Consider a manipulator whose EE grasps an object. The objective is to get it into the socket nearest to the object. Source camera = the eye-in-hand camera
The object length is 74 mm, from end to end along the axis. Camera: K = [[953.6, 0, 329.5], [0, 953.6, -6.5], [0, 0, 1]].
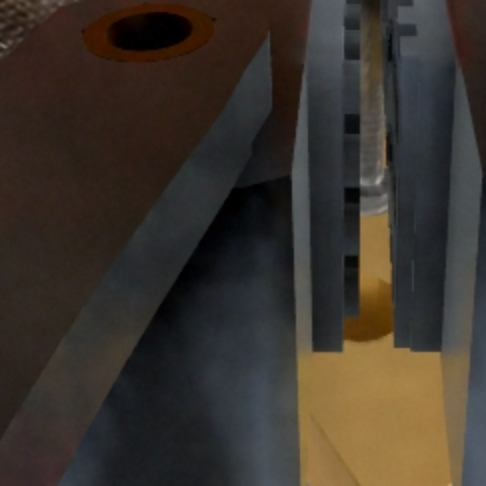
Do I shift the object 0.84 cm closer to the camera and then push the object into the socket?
No. That move goes the wrong way. Tilt the object's rear end 7° closer to the camera, pivoting on its leading end. Shift the object 0.84 cm farther from the camera. Then guide it straight in.

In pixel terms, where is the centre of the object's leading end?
(368, 205)

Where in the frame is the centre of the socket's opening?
(360, 307)

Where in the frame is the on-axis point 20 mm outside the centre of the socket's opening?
(364, 203)

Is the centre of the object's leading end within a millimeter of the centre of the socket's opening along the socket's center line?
no

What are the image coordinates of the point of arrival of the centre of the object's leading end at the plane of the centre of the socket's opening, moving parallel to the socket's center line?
(362, 355)

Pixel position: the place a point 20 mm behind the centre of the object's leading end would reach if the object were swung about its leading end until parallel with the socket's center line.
(373, 71)
